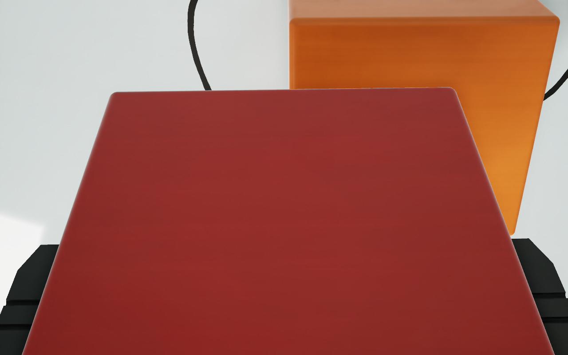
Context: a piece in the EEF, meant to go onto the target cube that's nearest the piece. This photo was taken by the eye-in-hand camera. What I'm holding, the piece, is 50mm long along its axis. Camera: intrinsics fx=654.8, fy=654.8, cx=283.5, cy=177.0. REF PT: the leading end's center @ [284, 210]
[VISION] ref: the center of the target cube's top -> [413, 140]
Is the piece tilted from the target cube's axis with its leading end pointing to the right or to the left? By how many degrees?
right, 1°
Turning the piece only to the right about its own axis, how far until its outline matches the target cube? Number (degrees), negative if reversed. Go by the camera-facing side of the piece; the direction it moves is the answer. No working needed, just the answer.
0
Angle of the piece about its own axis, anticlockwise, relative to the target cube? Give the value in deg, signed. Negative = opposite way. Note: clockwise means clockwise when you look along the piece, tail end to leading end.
0
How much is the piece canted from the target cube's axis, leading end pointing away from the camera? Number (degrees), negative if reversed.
-10
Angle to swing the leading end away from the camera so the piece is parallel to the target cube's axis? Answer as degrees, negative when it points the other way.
10
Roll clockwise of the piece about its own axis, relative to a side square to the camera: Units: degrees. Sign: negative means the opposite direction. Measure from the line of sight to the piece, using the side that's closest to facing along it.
0
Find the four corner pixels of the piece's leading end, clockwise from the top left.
[109, 88], [456, 83], [414, 301], [156, 305]
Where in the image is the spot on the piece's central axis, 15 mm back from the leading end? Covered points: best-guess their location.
[285, 279]
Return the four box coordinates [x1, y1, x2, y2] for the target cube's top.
[288, 18, 563, 240]
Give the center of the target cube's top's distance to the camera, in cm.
13.5 cm
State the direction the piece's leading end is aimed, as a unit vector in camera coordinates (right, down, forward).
[-0.01, -0.65, 0.76]
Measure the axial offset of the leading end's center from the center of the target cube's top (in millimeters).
25.1 mm
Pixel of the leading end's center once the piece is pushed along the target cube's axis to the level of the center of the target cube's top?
[284, 141]
